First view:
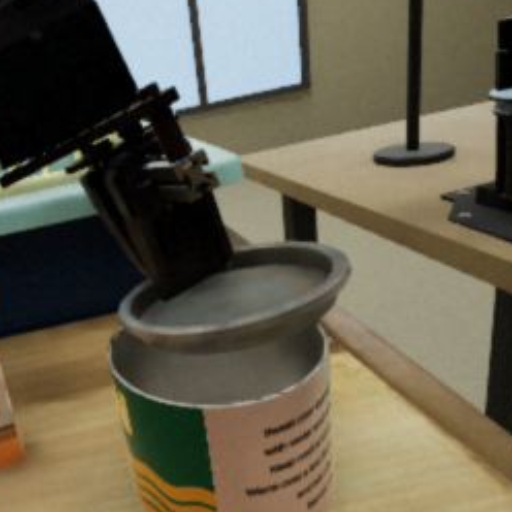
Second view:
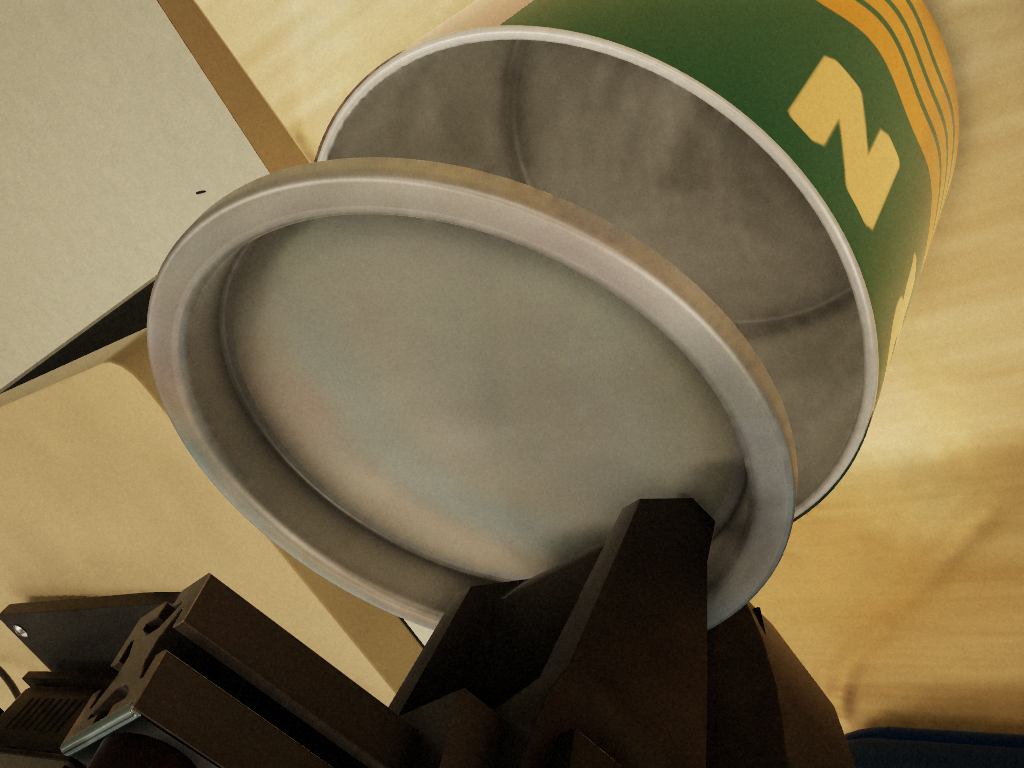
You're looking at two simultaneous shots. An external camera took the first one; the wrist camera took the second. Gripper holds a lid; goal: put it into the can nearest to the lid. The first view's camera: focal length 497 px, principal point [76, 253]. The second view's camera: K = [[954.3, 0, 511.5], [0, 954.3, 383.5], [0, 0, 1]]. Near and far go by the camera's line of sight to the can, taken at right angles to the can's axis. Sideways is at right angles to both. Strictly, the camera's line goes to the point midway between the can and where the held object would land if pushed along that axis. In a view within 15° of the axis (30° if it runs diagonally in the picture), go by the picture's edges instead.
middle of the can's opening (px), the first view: [211, 339]
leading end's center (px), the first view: [231, 307]
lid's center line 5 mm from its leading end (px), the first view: [227, 292]
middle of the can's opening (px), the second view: [559, 332]
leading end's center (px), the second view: [477, 406]
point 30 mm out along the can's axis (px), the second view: [409, 528]
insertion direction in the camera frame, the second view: [0.46, -0.59, 0.66]
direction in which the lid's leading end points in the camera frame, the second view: [0.30, -0.67, 0.68]
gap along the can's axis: 8.2 mm
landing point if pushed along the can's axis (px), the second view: [512, 361]
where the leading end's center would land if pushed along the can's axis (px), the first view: [234, 331]
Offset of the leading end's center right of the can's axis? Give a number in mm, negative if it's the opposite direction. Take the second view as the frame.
-2.1
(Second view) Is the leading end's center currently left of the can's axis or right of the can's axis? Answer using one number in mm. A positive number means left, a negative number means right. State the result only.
2.1
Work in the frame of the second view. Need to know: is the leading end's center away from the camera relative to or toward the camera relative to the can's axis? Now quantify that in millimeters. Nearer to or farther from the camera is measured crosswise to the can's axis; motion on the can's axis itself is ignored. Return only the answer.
away, 8.1 mm
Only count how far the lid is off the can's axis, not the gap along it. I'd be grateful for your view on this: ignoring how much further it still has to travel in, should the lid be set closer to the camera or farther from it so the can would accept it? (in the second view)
closer
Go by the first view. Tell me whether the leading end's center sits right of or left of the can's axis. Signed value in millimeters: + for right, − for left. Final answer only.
7.2
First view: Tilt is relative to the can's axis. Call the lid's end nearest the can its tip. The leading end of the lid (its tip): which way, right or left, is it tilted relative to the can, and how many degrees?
Right, 8°
